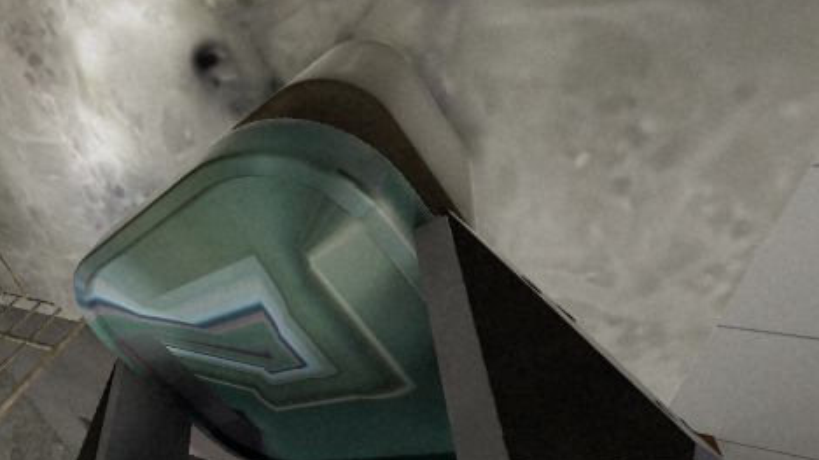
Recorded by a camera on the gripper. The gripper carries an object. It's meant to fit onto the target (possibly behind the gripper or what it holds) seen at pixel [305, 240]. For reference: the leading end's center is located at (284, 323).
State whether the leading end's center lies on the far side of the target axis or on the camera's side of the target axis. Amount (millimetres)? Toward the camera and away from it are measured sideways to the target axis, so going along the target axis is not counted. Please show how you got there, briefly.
Leading end at (284, 323), target at (305, 240)
Gap along the axis ≈ 39.3 mm
Pushed straight on, it lands at (323, 237)
Its miss has a component of 10.3 px towards the camera
Scale that way ≈ 2.24 px/mm
Offset = 10.3 / 2.24 = 4.6 mm
So: Camera's side, 4.6 mm
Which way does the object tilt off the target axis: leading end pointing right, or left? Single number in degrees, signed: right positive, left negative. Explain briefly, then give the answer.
Leading end at (284, 323)
10 mm back along its center line: (271, 352)
If it were straight, that would be at (270, 352)
The difference has a component of 0.3 px right
At about 4.05 px/mm, that's 0.3 / 4.05 = 0.1 mm
Its rear end leans asin(0.1 / 10) = 1° that way, so its leading end points left
So: -1
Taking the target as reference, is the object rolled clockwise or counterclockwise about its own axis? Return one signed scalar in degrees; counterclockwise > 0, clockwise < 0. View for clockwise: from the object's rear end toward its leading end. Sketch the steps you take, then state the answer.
Across its leading end, its midline runs from (158, 188) to (386, 433)
Matched to the target, that would run from (160, 186) to (384, 433)
So it's rolled about 1° counterclockwise
So: 1
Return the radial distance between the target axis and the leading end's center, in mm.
6.6 mm
